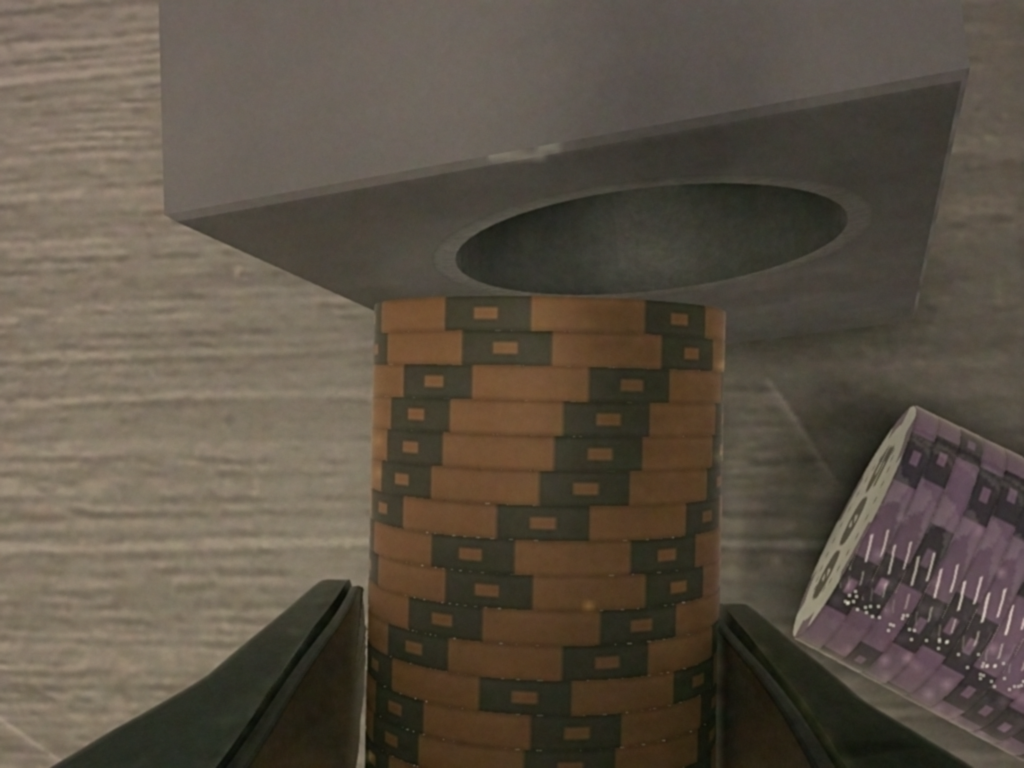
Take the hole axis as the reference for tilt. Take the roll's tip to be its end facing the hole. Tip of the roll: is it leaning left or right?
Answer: Right.
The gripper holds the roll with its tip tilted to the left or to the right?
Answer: The tip is tilted to the right.
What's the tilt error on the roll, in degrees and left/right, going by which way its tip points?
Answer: 6.3° right
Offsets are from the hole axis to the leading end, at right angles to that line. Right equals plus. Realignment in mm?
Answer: 11.6 mm
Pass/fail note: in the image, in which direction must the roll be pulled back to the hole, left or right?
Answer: Right
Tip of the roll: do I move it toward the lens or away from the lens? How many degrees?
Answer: Away from the lens, 8.2°
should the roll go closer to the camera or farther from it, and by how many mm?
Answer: closer to the camera, 1.7 mm
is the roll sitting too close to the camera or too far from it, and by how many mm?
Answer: too far from the camera, 1.7 mm
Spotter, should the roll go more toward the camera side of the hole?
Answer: Yes
